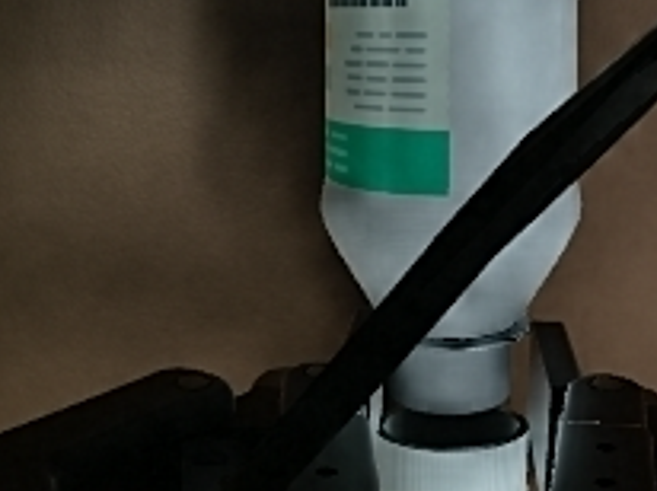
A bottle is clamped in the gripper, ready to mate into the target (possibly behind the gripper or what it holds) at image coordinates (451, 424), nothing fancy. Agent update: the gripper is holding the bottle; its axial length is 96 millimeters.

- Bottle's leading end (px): (449, 392)
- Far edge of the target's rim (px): (451, 404)
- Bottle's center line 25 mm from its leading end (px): (450, 270)
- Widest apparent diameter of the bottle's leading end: 122 px
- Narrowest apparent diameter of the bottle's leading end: 46 px
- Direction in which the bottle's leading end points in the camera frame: [0.00, 1.00, 0.04]
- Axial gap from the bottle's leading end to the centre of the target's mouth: 6 mm
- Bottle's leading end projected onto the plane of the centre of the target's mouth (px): (448, 419)
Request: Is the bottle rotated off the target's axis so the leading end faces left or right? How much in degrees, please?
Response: 0 degrees
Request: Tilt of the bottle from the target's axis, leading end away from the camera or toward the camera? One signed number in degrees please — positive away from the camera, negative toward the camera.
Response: 5
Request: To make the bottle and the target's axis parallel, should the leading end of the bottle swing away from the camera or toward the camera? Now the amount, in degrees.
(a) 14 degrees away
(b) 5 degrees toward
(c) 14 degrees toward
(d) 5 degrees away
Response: b
